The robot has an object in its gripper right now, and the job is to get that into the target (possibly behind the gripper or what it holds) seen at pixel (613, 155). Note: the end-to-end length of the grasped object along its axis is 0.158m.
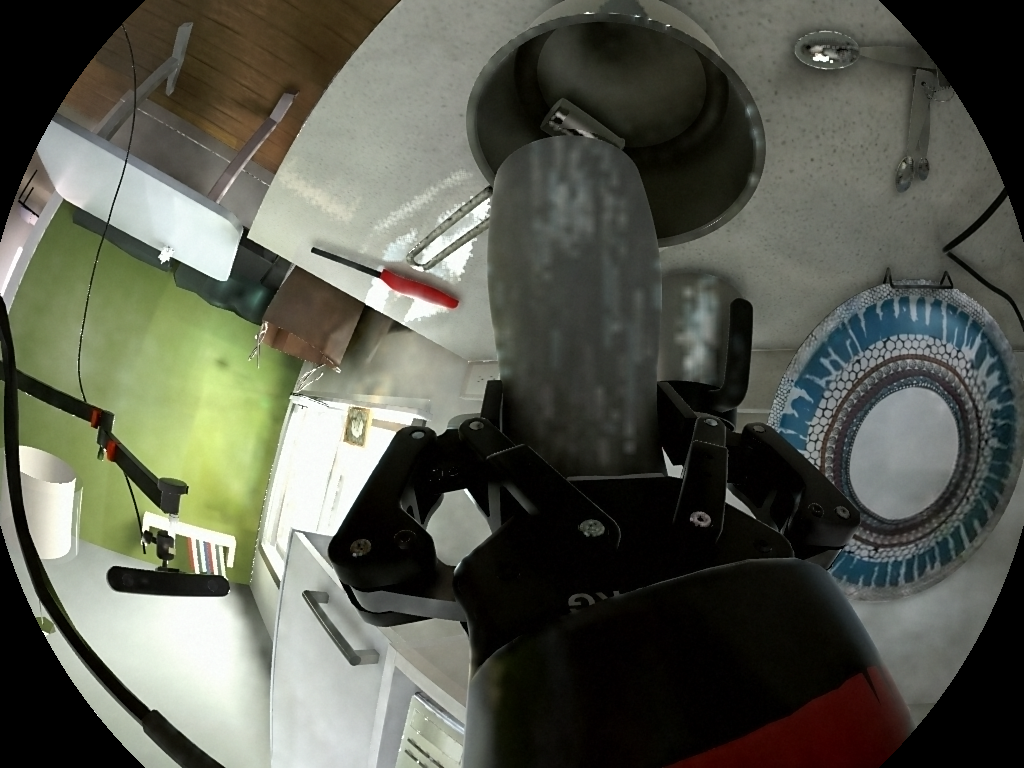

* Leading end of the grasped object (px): (567, 183)
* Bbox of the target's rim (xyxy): [473, 22, 758, 245]
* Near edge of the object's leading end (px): (575, 133)
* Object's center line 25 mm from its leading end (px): (570, 219)
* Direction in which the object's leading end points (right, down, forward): [0.00, -0.99, 0.15]
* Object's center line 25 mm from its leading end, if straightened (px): (559, 214)
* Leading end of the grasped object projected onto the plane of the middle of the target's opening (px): (572, 161)

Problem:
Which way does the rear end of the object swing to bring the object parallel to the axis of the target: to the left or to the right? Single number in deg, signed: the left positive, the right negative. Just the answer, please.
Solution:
13

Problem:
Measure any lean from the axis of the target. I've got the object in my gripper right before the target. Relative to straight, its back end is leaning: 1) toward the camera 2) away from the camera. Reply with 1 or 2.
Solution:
2

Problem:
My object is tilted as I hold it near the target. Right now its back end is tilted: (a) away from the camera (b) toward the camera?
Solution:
a

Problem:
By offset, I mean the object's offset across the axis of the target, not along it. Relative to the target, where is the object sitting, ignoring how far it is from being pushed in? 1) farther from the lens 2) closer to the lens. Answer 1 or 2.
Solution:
1

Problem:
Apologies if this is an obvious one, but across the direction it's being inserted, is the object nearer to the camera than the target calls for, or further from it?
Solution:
further
